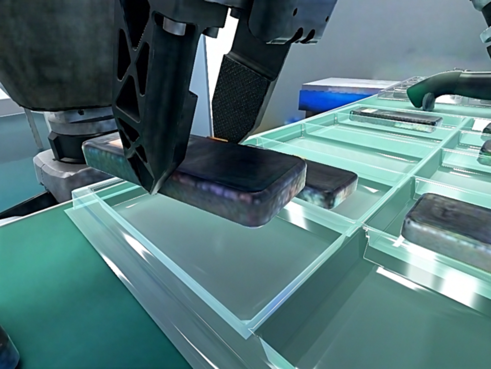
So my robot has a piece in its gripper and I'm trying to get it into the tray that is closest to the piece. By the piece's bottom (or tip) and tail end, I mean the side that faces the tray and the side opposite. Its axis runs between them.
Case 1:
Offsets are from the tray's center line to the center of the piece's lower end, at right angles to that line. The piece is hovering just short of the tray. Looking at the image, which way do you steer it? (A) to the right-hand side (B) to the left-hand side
A
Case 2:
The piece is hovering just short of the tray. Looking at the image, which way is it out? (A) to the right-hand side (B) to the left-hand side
B
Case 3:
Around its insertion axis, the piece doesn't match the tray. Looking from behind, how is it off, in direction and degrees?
Counter-clockwise by 10.8°
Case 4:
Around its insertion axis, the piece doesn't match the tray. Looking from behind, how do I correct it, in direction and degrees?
Clockwise by 10.8°
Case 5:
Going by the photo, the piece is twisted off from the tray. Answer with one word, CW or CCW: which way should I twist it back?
CW
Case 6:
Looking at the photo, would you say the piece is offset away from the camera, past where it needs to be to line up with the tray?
No
